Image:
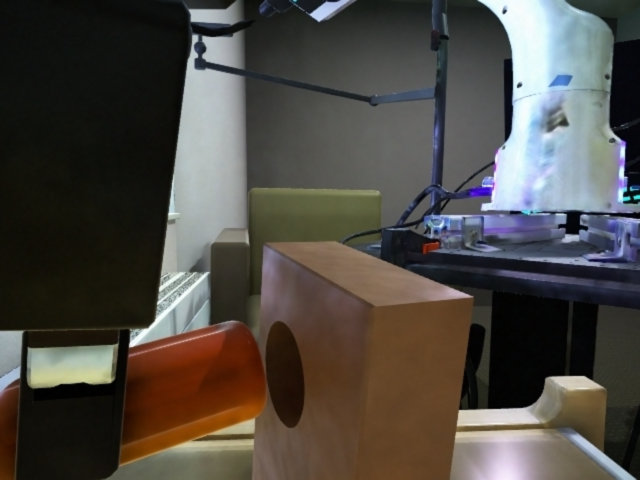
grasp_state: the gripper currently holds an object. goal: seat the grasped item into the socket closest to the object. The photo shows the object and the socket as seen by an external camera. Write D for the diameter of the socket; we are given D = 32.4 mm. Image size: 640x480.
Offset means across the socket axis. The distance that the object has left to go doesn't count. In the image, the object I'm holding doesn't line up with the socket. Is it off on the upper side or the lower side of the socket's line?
upper
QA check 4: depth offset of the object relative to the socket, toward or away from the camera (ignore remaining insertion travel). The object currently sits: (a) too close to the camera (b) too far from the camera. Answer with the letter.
b
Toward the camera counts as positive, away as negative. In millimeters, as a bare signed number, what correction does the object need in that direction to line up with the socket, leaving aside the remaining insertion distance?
4.0
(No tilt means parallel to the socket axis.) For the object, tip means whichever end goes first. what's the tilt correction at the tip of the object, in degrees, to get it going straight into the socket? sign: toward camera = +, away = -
-6°
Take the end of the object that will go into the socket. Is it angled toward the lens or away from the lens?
Toward the lens
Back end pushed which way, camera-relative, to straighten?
Toward the camera.
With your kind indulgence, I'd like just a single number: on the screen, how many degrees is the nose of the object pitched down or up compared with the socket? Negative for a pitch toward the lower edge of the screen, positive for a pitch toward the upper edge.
+8°
